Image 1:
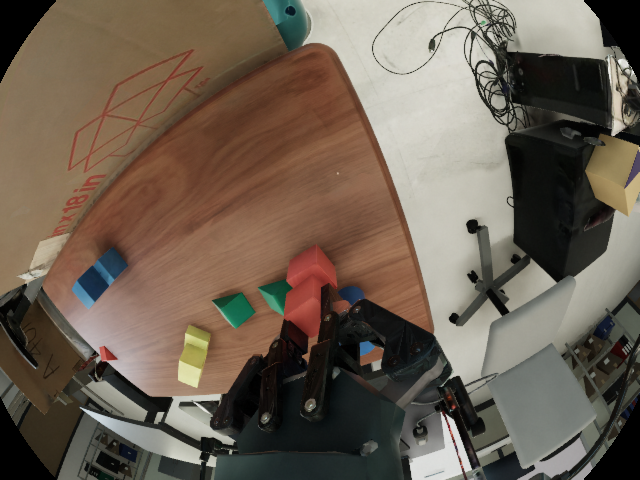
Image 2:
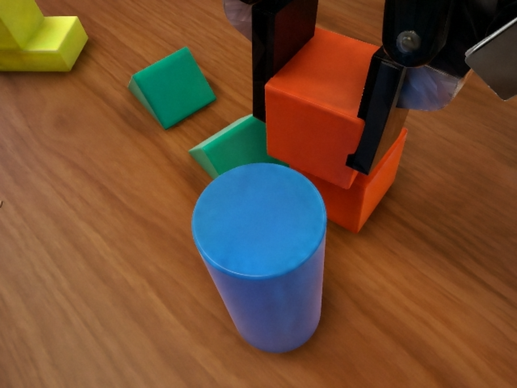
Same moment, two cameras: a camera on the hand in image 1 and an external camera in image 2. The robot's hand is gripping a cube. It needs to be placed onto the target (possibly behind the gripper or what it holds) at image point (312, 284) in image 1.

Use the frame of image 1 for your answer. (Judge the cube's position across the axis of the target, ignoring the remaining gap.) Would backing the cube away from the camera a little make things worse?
Yes

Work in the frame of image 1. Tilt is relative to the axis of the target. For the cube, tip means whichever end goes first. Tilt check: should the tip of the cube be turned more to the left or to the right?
right

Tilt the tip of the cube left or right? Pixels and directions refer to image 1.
Right

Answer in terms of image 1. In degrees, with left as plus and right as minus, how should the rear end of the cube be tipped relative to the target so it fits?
+2°

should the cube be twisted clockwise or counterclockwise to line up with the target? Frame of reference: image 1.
clockwise

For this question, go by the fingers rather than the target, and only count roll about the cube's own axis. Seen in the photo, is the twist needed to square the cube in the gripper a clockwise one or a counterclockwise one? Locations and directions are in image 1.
It's a clockwise twist.

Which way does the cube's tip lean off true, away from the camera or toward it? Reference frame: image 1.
Away

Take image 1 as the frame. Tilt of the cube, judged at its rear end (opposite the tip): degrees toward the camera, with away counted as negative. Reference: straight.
3°

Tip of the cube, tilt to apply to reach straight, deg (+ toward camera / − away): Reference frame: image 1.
3°
